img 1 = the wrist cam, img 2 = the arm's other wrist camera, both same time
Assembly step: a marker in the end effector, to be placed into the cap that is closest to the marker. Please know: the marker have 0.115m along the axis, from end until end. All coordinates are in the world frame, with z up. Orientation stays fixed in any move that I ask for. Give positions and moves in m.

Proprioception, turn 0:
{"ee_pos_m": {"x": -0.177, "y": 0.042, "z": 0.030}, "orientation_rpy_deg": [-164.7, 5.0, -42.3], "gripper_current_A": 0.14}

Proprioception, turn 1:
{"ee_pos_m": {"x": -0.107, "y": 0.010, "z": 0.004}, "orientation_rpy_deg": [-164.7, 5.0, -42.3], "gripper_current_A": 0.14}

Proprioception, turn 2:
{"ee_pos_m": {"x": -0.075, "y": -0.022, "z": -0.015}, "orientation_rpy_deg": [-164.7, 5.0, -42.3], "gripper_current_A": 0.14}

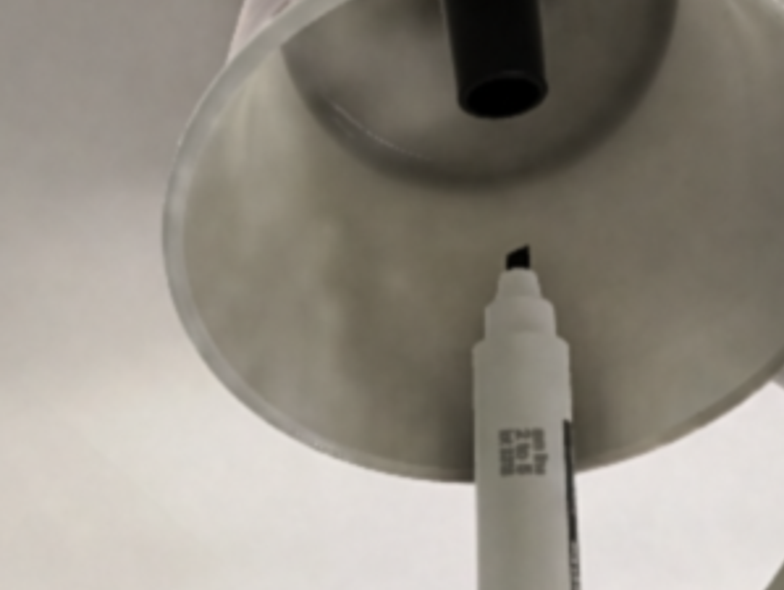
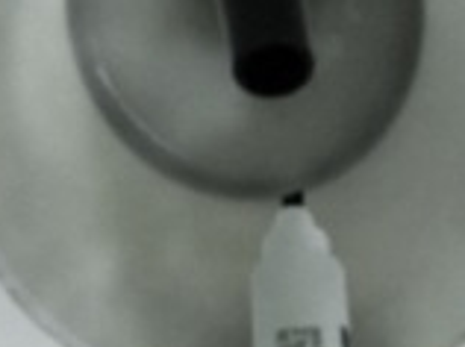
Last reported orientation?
[-164.7, 5.0, -42.3]

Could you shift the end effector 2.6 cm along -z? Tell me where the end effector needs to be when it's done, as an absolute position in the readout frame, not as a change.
{"x": -0.075, "y": -0.022, "z": -0.041}

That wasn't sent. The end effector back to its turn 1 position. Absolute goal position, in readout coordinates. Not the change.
{"x": -0.107, "y": 0.010, "z": 0.004}
